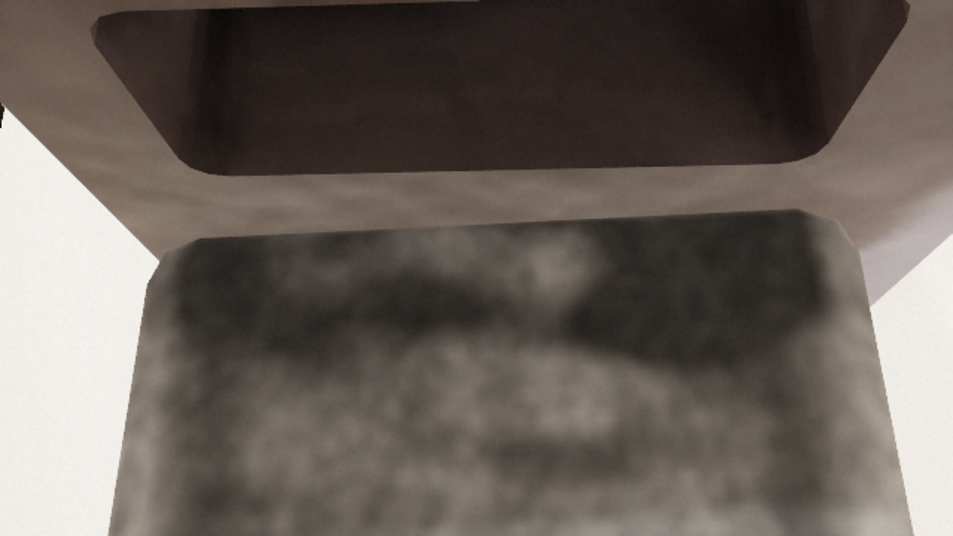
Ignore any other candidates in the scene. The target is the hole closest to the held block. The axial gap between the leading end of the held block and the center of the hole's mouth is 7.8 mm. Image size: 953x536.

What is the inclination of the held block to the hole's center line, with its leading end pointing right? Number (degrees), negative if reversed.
0

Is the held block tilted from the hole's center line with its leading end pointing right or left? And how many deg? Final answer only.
0 degrees

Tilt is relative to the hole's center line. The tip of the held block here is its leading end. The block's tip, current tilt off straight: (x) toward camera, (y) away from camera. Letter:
y

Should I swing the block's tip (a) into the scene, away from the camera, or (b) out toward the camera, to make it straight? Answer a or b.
b

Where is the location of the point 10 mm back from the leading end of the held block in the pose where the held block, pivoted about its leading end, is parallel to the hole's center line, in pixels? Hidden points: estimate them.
(501,402)

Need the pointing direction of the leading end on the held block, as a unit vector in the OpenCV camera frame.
[0.00, -0.91, 0.41]

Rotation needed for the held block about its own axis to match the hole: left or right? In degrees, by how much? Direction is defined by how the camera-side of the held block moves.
Right, 3 degrees

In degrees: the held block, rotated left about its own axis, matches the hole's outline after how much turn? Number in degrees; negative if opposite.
-3

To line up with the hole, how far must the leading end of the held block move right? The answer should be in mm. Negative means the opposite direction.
-0.1

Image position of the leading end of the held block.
(499,270)

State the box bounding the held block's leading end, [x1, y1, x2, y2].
[154, 192, 846, 327]

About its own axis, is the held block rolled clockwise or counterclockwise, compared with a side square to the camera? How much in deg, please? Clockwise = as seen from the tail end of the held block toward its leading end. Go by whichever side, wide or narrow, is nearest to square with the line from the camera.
Counterclockwise, 4 degrees

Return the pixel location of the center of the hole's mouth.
(496,98)

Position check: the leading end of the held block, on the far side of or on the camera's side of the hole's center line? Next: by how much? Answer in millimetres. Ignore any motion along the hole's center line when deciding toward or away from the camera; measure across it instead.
Far side, 11.5 mm

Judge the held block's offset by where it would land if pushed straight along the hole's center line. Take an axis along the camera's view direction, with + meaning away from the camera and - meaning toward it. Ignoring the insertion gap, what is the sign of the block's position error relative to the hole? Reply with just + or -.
+

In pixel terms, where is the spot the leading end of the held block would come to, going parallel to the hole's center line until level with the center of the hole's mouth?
(498,176)
